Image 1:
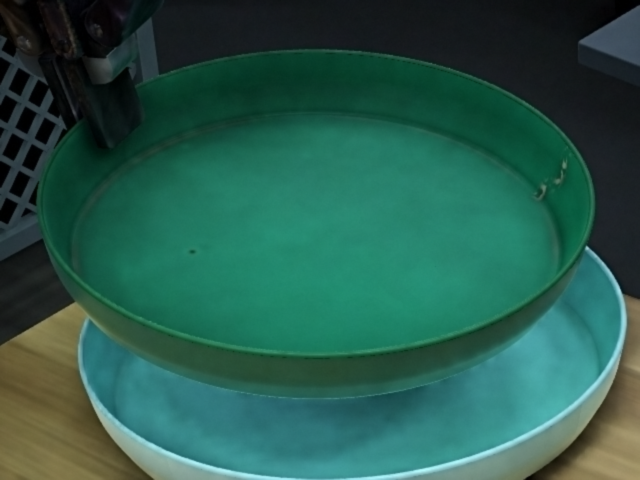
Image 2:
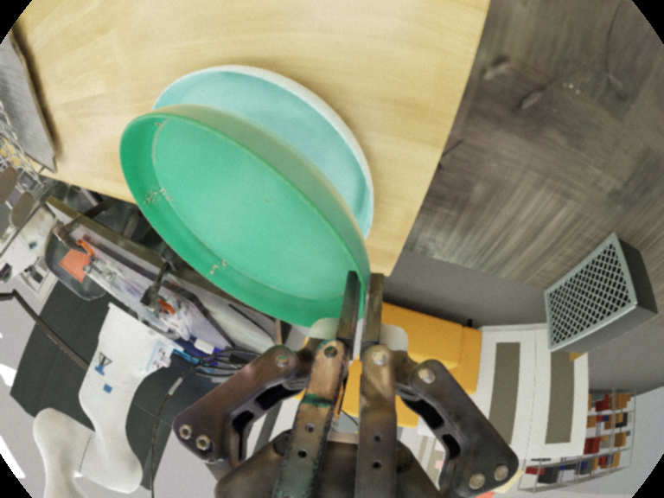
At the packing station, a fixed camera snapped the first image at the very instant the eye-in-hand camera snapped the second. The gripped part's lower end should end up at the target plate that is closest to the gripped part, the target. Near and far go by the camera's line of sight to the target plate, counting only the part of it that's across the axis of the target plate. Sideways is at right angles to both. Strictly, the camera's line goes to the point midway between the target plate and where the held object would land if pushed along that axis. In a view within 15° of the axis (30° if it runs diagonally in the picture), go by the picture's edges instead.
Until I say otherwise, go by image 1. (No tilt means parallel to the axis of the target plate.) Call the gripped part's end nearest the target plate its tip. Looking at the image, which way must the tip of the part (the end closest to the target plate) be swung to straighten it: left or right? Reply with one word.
right

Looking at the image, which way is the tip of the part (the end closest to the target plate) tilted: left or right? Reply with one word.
left

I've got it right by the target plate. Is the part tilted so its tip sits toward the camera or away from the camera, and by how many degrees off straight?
Tip away from the camera, 5°

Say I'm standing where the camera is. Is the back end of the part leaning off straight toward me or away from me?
Toward

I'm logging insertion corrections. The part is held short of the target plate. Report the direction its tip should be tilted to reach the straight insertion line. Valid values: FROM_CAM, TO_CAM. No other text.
TO_CAM

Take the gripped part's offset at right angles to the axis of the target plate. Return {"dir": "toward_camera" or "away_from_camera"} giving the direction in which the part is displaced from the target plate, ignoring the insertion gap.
{"dir": "away_from_camera"}

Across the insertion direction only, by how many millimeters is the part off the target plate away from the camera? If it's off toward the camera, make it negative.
+9.5 mm

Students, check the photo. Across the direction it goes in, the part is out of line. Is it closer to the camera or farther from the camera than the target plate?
Farther

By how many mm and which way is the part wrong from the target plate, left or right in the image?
9.3 mm left
